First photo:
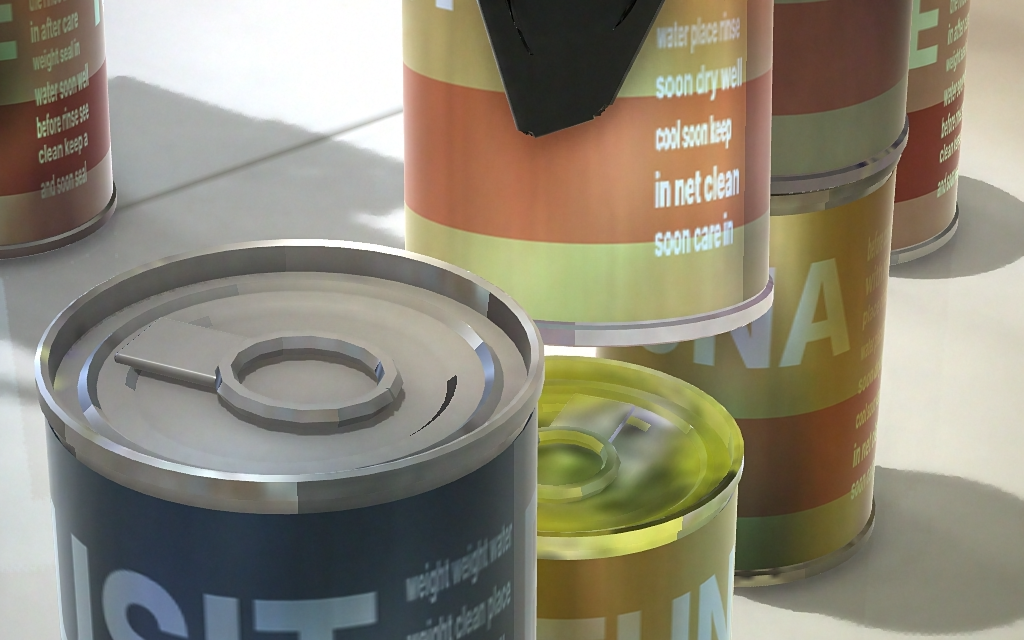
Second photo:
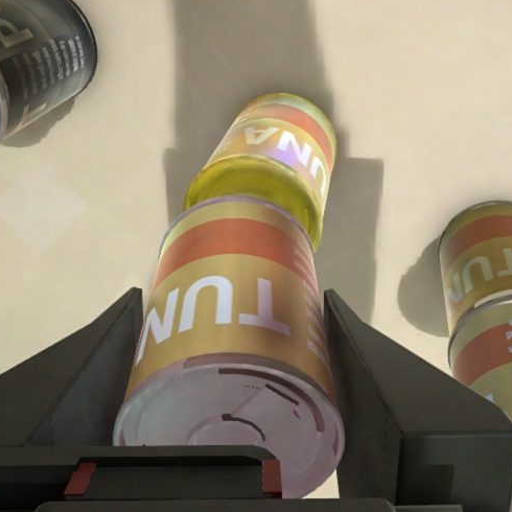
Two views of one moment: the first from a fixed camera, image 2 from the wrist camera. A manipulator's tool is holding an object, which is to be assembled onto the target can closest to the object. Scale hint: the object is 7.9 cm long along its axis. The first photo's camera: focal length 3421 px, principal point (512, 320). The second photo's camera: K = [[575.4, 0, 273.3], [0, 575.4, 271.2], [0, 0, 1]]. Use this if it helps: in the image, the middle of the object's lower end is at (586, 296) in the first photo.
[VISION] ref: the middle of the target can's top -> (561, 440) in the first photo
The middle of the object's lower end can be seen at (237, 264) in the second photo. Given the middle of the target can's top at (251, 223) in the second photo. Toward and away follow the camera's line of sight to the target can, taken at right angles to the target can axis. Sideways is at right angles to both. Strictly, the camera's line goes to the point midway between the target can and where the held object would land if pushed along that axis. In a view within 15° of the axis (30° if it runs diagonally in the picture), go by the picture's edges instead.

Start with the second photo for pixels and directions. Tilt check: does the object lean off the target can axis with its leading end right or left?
Left
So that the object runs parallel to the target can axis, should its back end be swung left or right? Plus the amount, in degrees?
11° left
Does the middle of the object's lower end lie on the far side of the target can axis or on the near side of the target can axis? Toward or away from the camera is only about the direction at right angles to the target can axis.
Far side
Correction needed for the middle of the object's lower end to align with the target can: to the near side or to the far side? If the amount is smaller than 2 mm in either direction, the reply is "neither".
Near side
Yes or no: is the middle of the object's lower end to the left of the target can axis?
No
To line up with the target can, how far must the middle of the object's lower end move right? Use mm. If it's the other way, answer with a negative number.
-1.2
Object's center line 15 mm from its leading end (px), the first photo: (588, 194)
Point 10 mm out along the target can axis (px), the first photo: (562, 380)
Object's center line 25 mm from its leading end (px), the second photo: (235, 308)
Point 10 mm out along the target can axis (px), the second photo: (245, 236)
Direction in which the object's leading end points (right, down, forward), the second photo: [-0.03, -0.57, 0.82]
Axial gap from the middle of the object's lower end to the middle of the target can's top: 23.7 mm
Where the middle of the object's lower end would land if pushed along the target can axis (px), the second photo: (251, 231)
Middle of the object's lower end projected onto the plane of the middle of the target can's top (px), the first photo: (583, 439)
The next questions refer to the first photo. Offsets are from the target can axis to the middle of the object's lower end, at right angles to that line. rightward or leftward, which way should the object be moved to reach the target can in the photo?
leftward
